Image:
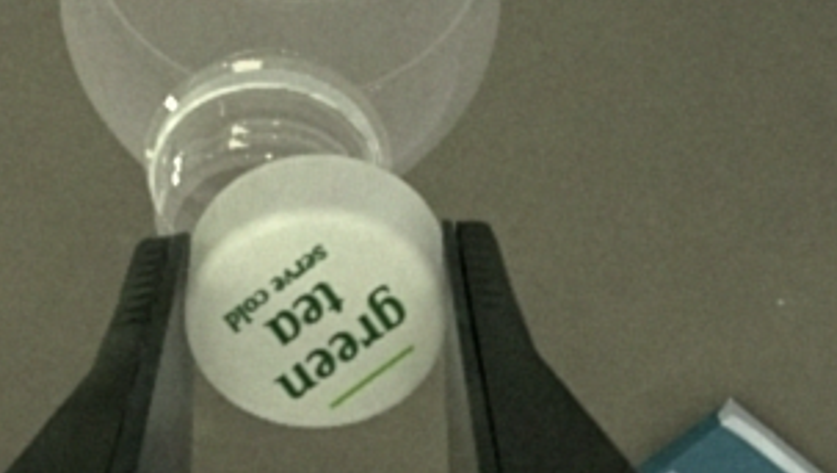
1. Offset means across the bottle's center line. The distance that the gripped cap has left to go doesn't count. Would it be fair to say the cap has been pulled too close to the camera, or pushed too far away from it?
pulled
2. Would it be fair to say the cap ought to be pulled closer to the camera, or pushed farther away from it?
pushed
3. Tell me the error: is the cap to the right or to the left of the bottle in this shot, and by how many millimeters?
To the right, 7 millimeters
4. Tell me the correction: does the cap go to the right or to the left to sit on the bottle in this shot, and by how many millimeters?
To the left, 7 millimeters
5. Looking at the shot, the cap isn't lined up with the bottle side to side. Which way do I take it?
Left
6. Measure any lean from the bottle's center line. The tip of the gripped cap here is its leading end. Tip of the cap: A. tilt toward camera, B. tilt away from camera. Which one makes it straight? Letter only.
A
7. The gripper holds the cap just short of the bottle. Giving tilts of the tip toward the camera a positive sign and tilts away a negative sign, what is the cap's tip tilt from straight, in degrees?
-5°
